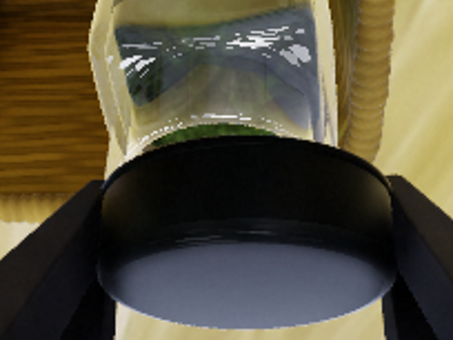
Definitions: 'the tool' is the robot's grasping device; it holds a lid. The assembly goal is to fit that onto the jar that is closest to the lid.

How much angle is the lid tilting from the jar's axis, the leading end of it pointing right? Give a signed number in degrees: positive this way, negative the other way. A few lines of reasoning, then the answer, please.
Leading end at (246, 207)
10 mm back along its center line: (247, 270)
If it were straight, that would be at (248, 261)
The difference has a component of 1.0 px left
At about 7.08 px/mm, that's 1.0 / 7.08 = 0.1 mm
Its tail end leans asin(0.1 / 10) = 1° that way, so its leading end points right
So: 1
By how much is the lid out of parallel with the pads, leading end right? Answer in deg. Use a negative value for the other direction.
0
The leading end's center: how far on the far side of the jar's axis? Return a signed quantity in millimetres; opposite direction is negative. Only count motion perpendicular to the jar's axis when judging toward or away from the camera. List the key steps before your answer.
Leading end at (246, 207), jar at (220, 199)
Gap along the axis ≈ 5.9 mm
Pushed straight on, it lands at (245, 178)
Its miss has a component of 20.9 px towards the camera
Scale that way ≈ 4.17 px/mm
Offset = 20.9 / 4.17 = 5.0 mm
So: -5.0
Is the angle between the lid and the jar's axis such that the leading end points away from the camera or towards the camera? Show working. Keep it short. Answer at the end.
If it were straight, the lid would be seen about 50° from end-on
It's seen about 65° from end-on
Its tail end leans 65 - 50 = 15° away from the camera, so its leading end points towards the camera
So: Towards
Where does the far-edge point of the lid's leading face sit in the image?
(245, 259)
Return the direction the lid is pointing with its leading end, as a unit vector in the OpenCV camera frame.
[-0.02, -0.79, 0.61]
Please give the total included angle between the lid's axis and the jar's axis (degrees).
15°
